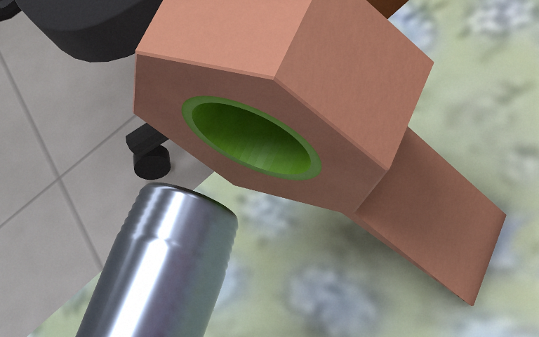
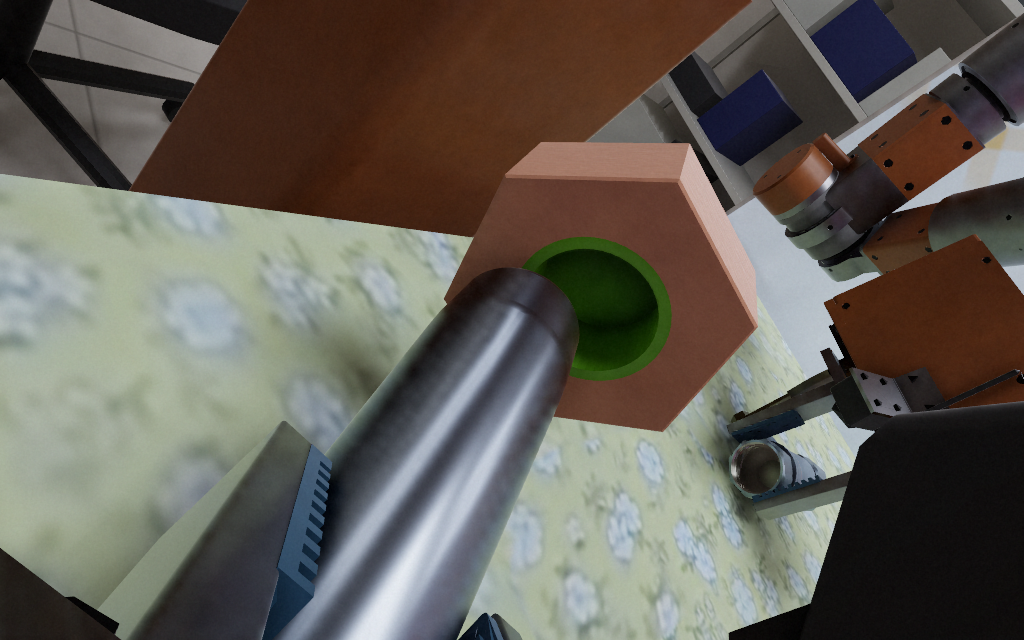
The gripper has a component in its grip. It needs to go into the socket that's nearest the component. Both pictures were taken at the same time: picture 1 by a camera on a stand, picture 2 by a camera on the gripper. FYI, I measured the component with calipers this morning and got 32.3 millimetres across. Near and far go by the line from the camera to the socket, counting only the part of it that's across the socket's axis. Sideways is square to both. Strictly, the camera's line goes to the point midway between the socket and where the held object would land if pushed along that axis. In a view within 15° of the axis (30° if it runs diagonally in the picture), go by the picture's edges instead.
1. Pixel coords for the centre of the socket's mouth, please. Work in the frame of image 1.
[250, 139]
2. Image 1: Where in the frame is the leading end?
[191, 203]
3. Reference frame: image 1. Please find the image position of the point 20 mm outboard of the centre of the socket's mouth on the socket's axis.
[221, 201]
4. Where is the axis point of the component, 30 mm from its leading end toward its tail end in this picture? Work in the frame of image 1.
[153, 302]
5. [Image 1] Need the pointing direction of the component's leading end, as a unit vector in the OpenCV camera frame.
[0.32, -0.89, 0.31]
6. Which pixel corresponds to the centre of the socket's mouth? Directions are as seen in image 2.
[588, 312]
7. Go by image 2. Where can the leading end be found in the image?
[520, 319]
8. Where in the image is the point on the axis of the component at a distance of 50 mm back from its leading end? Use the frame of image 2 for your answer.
[428, 471]
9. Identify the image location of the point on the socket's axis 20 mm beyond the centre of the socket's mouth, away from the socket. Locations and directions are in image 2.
[572, 351]
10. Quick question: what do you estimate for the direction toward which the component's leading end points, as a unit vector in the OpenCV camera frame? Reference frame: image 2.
[0.34, -0.54, 0.77]
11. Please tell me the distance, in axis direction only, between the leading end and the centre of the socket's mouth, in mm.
20.6 mm
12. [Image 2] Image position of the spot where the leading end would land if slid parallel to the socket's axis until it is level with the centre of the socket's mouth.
[543, 282]
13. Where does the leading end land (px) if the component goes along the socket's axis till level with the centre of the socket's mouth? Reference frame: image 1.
[221, 143]
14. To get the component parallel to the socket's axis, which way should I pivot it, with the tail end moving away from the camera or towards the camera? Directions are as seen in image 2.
Towards
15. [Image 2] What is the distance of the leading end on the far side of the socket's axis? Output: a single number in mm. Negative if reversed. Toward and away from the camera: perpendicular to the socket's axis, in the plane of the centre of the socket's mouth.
-1.7
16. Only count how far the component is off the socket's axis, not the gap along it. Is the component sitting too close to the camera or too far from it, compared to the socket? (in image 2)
Too close
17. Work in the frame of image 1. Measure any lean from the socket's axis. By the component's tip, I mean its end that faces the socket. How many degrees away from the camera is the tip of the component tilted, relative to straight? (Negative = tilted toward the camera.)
-2°
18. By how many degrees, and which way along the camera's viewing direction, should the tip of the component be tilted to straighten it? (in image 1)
2° away from the camera
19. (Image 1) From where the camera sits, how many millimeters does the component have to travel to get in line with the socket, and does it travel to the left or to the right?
7.1 mm, to the right
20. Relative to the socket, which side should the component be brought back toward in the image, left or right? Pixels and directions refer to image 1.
Right
